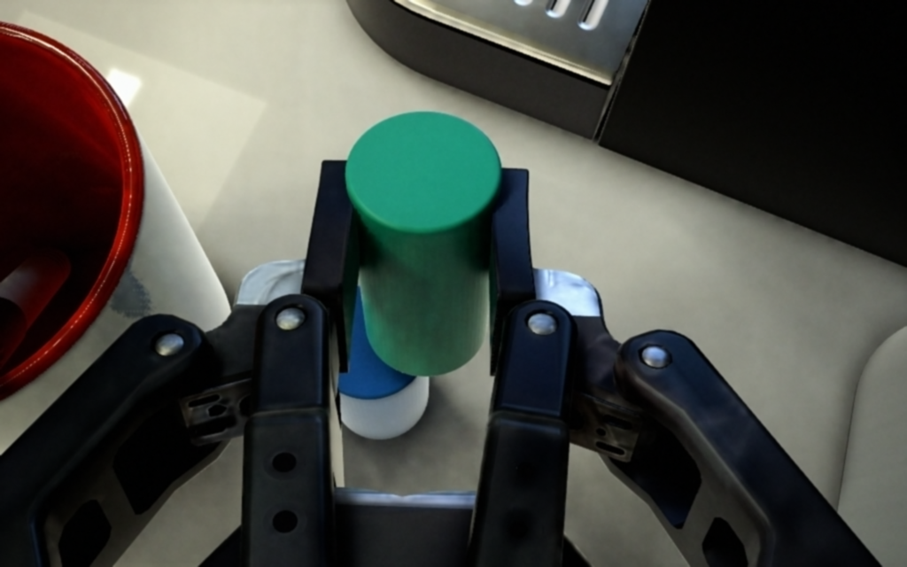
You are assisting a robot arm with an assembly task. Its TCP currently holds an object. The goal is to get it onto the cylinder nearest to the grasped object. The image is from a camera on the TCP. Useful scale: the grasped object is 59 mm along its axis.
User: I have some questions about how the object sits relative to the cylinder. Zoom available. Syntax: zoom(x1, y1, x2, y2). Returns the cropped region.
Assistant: zoom(210, 60, 580, 430)
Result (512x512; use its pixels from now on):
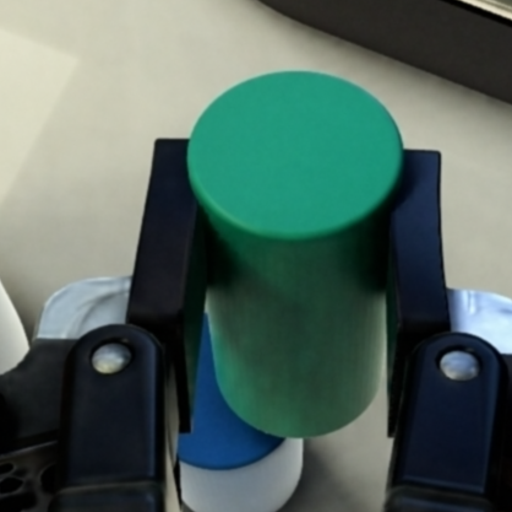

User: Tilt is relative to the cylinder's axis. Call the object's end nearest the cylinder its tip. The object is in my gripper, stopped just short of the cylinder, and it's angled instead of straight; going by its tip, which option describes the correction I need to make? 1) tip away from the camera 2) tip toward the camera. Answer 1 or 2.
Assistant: 1

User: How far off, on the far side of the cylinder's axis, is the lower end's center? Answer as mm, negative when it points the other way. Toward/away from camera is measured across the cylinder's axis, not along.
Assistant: 1

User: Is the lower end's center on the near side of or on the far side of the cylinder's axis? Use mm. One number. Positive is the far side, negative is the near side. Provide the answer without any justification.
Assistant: 1

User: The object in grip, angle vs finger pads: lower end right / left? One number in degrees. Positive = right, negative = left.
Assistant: 1

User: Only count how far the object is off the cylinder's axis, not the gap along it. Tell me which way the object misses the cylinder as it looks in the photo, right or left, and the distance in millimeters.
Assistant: Right, 14 millimeters

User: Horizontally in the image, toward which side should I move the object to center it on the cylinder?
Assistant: The left.

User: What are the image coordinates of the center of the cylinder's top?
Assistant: (220, 387)

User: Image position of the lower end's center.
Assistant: (299, 364)

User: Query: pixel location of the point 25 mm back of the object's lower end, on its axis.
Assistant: (298, 286)

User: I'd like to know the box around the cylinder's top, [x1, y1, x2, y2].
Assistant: [138, 309, 303, 469]

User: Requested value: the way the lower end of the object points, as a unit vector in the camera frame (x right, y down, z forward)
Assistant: [-0.01, 0.53, 0.85]

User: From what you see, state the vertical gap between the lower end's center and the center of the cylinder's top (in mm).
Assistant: 6 mm

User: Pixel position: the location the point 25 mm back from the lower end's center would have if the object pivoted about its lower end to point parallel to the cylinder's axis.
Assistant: (299, 318)

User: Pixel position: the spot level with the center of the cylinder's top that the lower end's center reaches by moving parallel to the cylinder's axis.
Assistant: (299, 374)
